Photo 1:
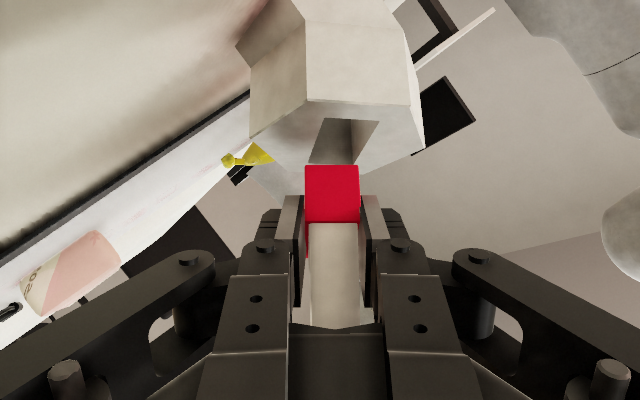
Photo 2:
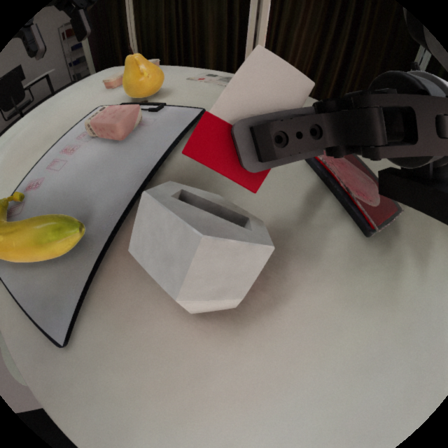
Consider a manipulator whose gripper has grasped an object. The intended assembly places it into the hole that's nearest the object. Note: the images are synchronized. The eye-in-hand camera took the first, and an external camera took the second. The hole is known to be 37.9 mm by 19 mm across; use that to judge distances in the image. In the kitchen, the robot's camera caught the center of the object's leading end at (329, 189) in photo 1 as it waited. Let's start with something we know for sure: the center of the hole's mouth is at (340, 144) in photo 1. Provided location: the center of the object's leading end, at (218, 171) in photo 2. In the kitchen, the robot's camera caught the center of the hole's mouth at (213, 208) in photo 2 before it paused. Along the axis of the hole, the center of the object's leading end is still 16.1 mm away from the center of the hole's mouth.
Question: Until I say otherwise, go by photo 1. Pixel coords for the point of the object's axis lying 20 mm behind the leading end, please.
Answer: (330, 240)
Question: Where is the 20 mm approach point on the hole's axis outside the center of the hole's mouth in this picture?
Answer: (342, 195)
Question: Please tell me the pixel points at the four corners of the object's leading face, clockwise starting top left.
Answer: (304, 164), (358, 163), (349, 209), (304, 209)
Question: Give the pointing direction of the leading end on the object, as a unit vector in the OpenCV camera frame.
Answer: [-0.02, -0.90, 0.43]
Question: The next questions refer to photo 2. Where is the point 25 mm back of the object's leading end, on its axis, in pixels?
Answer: (245, 126)
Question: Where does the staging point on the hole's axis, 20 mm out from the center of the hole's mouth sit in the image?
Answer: (231, 168)
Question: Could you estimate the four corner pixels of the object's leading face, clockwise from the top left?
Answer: (180, 153), (185, 152), (247, 186), (255, 194)
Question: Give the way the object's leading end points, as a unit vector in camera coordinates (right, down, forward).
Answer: [-0.50, 0.82, 0.28]
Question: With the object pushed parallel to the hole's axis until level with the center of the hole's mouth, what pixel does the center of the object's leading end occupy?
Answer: (205, 202)
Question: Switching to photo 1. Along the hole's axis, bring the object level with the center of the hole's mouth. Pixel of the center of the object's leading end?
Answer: (327, 149)
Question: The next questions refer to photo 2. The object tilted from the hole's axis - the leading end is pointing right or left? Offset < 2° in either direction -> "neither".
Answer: Left
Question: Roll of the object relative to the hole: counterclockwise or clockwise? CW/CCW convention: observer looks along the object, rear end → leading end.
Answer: Counterclockwise
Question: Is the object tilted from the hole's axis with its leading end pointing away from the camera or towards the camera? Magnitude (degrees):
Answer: 2° towards
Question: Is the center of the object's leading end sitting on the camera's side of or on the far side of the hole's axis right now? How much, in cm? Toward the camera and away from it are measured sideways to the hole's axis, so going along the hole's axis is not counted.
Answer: 0.40 cm to the far side
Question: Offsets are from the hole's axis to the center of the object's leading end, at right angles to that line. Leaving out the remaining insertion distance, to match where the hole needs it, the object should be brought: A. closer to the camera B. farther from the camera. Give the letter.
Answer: A
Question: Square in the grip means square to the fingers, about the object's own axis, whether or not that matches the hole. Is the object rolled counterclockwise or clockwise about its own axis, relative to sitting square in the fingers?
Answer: Clockwise
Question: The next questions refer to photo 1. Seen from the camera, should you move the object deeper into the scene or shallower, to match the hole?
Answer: Shallower
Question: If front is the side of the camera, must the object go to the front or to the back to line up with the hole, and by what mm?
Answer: To the front, 3.9 mm.
